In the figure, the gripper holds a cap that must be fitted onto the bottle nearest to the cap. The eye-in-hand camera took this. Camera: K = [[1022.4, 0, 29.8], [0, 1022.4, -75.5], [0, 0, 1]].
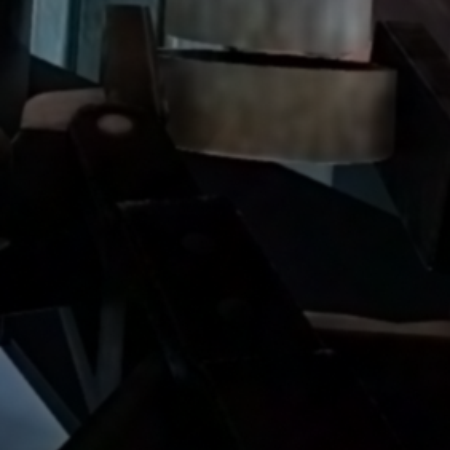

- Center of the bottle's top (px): (264,38)
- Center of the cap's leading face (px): (264,58)
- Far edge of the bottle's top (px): (265,28)
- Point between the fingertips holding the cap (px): (253,66)
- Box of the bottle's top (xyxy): [165, 26, 368, 52]
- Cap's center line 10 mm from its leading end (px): (261,123)
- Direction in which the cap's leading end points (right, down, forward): [0.06, -1.00, 0.06]
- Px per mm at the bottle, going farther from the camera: 0.7
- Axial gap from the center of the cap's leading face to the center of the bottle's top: 3.4 mm
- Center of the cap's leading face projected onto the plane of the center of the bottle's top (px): (265,36)
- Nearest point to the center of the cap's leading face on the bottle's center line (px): (263,60)
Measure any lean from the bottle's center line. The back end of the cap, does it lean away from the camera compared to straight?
No
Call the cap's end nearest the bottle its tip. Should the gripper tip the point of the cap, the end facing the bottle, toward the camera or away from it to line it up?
Toward the camera
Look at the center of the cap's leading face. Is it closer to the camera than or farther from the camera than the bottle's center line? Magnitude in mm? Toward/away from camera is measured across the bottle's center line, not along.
Hard to tell from this view: probably between 4.0 mm closer and 7.0 mm farther. I'd look again from closer, or from another side.
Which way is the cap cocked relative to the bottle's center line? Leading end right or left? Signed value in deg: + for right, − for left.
-1
